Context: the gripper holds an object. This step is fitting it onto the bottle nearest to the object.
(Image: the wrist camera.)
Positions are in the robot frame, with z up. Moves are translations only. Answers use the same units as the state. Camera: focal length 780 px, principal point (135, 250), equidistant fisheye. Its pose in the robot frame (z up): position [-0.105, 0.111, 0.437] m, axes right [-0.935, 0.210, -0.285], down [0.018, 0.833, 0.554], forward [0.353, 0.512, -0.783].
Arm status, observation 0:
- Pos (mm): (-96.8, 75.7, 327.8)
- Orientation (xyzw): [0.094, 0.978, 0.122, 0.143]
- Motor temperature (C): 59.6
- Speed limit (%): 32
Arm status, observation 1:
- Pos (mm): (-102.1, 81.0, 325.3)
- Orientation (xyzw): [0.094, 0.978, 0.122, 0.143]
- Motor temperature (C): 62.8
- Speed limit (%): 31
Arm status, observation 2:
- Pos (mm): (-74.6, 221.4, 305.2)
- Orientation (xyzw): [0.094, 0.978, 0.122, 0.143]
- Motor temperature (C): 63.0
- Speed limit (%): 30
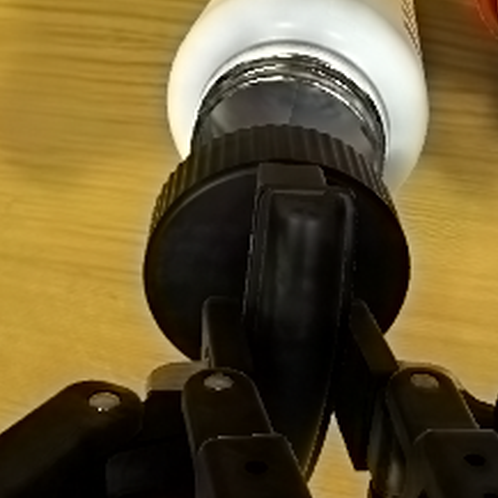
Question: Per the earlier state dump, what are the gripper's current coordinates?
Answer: (-74.6, 221.4, 305.2)
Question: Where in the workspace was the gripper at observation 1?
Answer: (-102.1, 81.0, 325.3)
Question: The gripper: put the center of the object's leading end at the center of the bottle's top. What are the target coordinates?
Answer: (-74.5, 214.5, 276.5)
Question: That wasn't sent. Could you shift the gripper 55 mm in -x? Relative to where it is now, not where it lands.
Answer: (-55.0, 0.0, 0.0)
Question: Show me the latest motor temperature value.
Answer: 63.0 C
